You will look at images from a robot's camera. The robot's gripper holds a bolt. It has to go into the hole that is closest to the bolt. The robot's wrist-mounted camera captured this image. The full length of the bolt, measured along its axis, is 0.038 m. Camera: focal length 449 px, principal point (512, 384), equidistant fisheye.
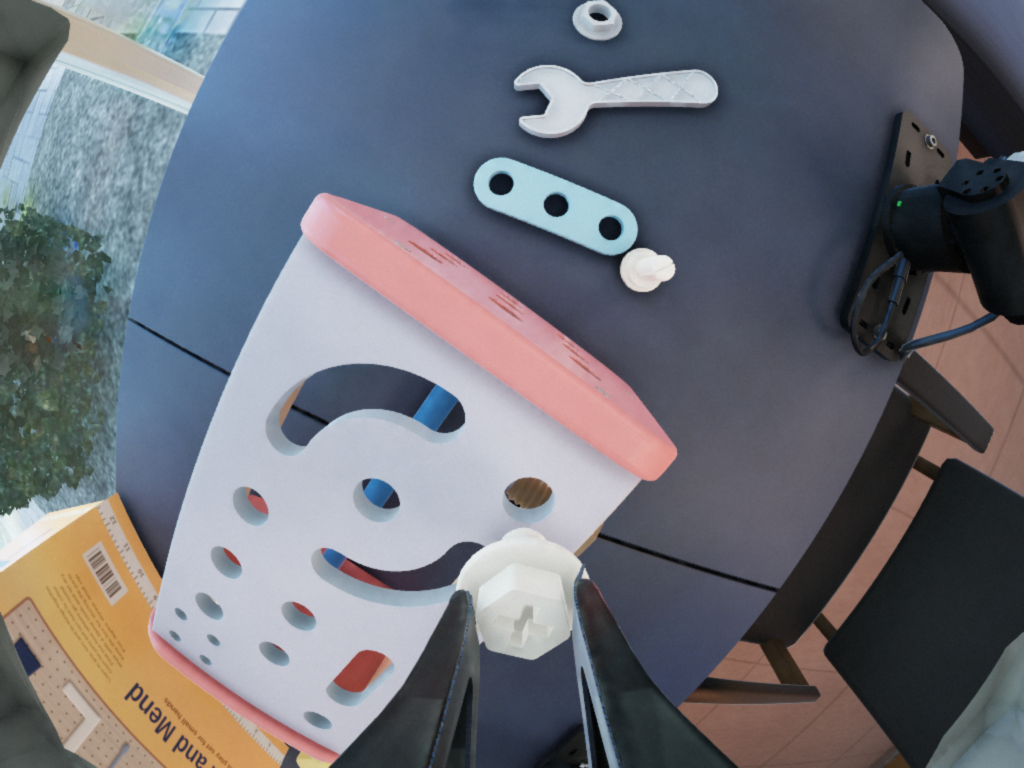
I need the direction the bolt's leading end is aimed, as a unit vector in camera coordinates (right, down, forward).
[0.02, -0.17, 0.99]
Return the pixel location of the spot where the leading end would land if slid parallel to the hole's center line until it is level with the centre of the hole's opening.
(522, 535)
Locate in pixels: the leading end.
(522, 544)
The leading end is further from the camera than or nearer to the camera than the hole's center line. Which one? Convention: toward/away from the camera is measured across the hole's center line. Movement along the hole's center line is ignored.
further
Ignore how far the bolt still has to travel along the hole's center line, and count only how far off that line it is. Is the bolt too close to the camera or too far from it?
Too far
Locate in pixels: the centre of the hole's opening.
(528, 501)
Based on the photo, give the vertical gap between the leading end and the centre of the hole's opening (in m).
0.0056
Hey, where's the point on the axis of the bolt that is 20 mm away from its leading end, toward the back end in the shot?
(522, 583)
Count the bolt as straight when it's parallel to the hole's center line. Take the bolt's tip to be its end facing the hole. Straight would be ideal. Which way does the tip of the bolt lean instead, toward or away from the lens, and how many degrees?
Away from the lens, 3°
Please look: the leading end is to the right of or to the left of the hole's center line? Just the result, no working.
left
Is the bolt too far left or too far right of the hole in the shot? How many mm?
Left, 1.6 mm
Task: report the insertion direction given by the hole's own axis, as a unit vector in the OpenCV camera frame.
[0.04, -0.22, 0.97]
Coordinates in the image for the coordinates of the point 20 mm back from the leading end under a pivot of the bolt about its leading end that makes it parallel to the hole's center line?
(521, 586)
